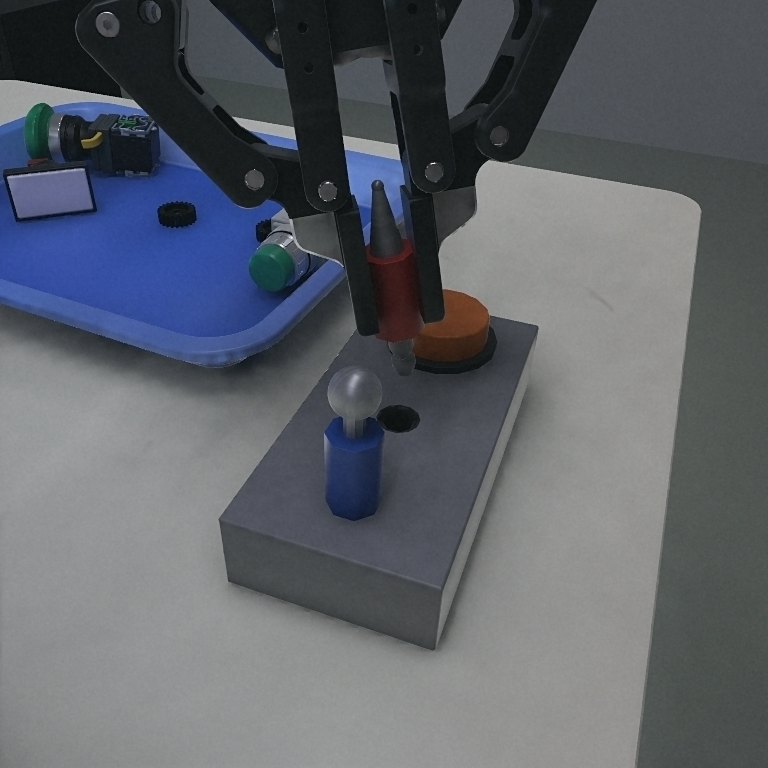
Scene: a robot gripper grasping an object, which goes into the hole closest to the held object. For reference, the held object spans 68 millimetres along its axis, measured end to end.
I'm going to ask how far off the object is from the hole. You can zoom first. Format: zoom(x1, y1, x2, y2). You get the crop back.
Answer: zoom(270, 250, 480, 460)
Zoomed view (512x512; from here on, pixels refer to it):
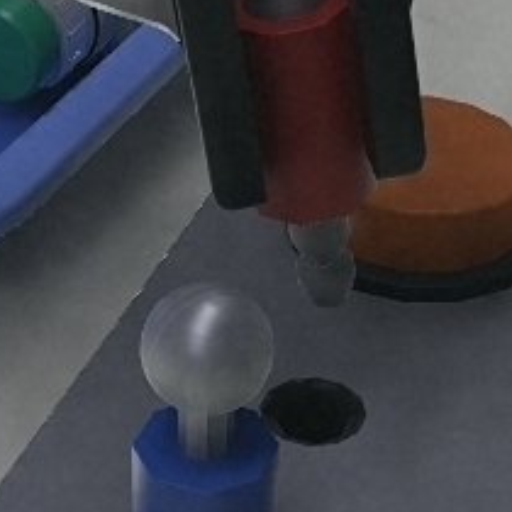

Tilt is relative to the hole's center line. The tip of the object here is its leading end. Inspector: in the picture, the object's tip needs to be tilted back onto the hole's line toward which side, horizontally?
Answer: Left

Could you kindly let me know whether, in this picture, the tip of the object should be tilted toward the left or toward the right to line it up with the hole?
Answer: The tip should be tilted toward the left.

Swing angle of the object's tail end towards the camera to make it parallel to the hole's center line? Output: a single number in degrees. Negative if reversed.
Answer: -1

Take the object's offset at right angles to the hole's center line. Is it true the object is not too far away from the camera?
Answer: No

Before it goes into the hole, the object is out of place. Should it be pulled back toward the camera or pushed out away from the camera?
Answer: Pulled back

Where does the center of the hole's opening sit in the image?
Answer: (312, 411)

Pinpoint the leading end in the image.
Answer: (329, 298)

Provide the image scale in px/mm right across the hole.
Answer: 7.0

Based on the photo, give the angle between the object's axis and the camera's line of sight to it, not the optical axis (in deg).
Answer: 53°

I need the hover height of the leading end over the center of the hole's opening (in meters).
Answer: 0.019 m

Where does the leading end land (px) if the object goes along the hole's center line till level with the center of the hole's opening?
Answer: (323, 406)

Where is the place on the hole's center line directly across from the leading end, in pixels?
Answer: (319, 303)
